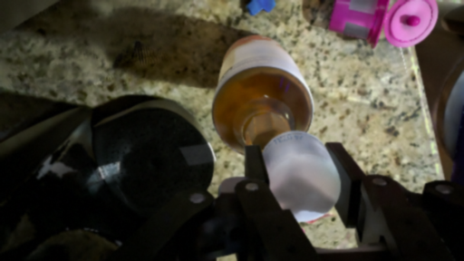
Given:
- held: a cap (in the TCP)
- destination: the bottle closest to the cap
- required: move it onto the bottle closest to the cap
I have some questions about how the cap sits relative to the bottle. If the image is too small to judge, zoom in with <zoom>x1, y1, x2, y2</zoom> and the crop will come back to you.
<zoom>220, 70, 370, 220</zoom>
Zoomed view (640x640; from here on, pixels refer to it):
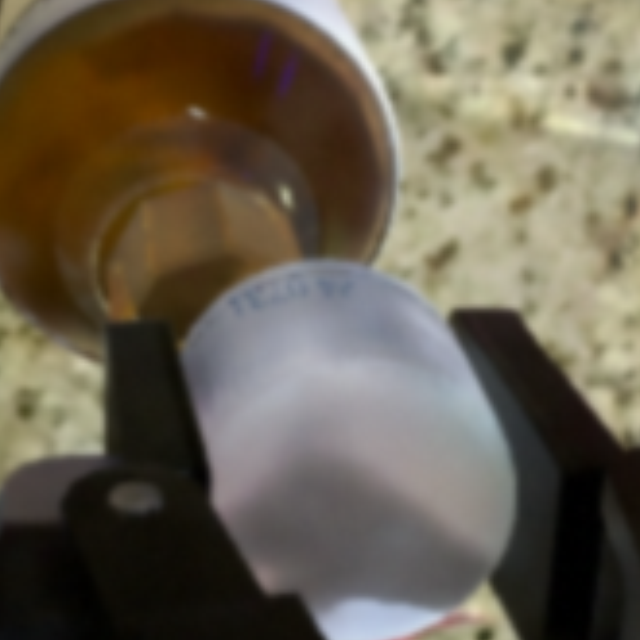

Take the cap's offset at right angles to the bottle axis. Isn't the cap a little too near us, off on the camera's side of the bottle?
Yes

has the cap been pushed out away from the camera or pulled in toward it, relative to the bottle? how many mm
pulled in toward the camera, 2 mm

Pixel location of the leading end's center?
(317, 395)

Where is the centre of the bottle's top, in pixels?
(220, 343)

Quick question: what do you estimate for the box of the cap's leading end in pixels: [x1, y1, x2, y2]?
[172, 258, 464, 523]

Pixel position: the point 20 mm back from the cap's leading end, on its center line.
(342, 490)

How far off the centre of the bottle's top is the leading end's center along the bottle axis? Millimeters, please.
21 mm

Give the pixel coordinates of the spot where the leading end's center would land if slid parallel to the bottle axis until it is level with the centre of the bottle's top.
(293, 312)
